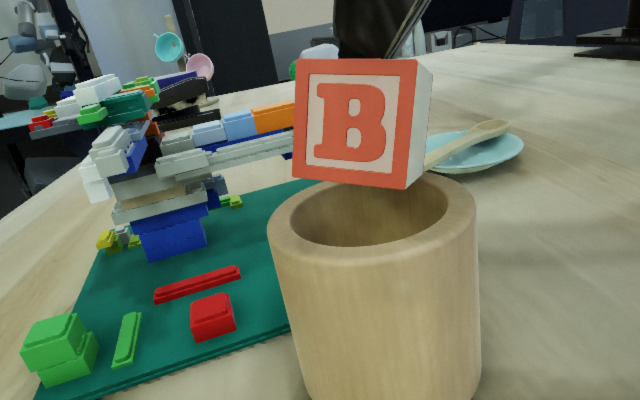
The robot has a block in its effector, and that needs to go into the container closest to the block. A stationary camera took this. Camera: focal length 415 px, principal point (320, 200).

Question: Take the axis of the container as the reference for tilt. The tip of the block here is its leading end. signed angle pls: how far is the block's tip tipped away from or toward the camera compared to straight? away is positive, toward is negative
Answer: -12°
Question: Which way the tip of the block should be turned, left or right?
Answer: It should be turned to the right.
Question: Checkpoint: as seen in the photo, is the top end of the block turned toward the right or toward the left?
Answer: right
